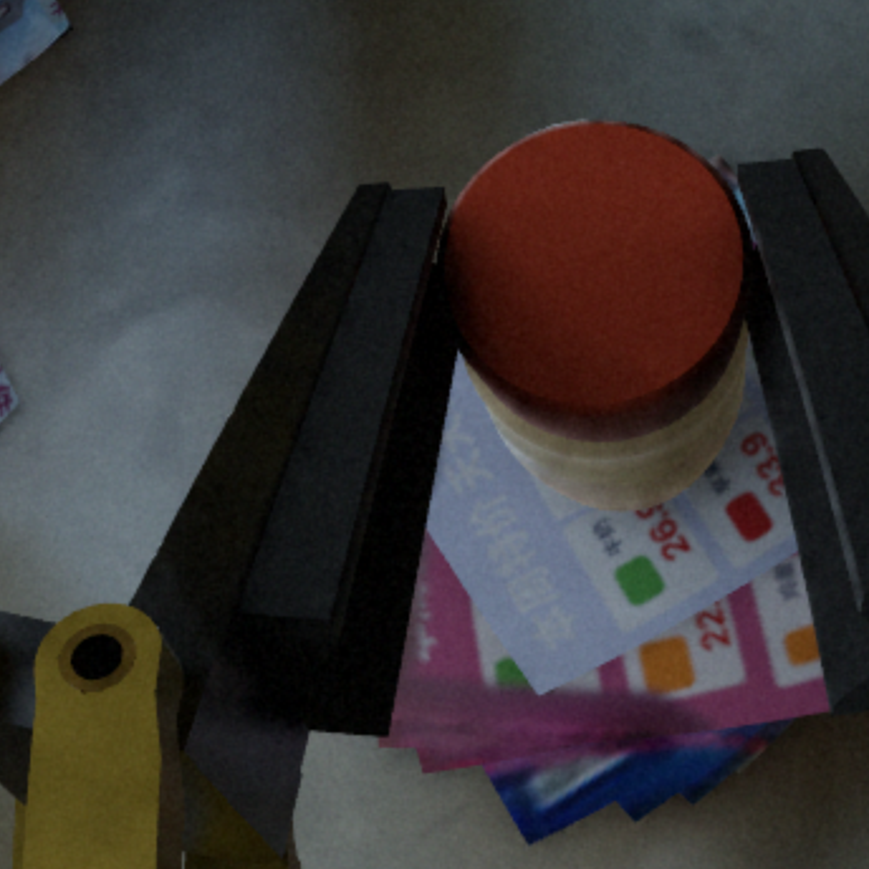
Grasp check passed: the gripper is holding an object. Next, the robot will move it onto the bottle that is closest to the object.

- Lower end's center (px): (602, 304)
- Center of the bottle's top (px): (582, 214)
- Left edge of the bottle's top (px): (470, 236)
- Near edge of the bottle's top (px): (603, 319)
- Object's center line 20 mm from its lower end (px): (592, 256)
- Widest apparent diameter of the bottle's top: 228 px
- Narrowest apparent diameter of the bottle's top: 199 px
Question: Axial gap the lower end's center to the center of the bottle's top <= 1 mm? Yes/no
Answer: No
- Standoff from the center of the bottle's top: 5.6 mm
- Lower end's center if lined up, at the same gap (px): (579, 198)
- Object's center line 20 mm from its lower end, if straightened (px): (590, 245)
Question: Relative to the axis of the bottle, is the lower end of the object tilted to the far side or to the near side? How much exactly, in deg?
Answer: Far side, 4.4°
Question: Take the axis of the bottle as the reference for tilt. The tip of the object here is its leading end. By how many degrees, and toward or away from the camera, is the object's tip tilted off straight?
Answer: 4.4 degrees, away from the camera.
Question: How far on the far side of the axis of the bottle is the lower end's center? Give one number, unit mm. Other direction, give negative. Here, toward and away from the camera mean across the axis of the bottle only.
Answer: -18.0
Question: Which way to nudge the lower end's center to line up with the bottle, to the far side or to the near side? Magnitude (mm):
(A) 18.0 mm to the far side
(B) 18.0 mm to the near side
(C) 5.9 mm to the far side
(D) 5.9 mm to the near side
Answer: A
